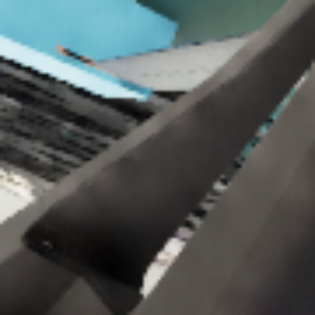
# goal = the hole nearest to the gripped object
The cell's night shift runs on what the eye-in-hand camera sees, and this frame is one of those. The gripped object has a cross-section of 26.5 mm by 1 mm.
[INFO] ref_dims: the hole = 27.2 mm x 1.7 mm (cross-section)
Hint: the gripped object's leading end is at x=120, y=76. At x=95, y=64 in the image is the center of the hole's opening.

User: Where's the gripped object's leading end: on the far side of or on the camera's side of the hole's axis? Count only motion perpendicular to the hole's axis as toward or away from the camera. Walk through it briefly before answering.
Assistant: Leading end at x=120, y=76, hole at x=95, y=64
Gap along the axis ≈ 4.3 mm
Pushed straight in, it lands at x=115, y=76
Its miss has a component of 20.3 px away from the camera
Scale that way ≈ 2.45 px/mm
Offset = 20.3 / 2.45 = 8.3 mm
Answer: far side
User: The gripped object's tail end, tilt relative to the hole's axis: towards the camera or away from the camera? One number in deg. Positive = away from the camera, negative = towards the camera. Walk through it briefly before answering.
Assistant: If it were straight, the gripped object would be seen about 26° from end-on
It's seen about 16° from end-on
Its tail end leans 26 - 16 = 10° towards the camera, so its leading end points away from the camera
Answer: -10
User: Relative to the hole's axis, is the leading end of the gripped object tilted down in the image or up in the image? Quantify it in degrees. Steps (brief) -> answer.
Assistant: Leading end at x=120, y=76
50 mm back along its center line: x=165, y=72
If it were straight, that would be at x=191, y=75
The difference has a component of 3.9 px up in the image
At about 3.12 px/mm, that's 3.9 / 3.12 = 1.2 mm
Its tail end leans asin(1.2 / 50) = 1° that way, so its leading end points down in the image
Answer: 1° down
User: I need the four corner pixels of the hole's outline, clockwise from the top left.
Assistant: x=64, y=48, x=126, y=75, x=124, y=79, x=62, y=53
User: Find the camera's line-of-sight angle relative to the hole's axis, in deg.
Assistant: 24
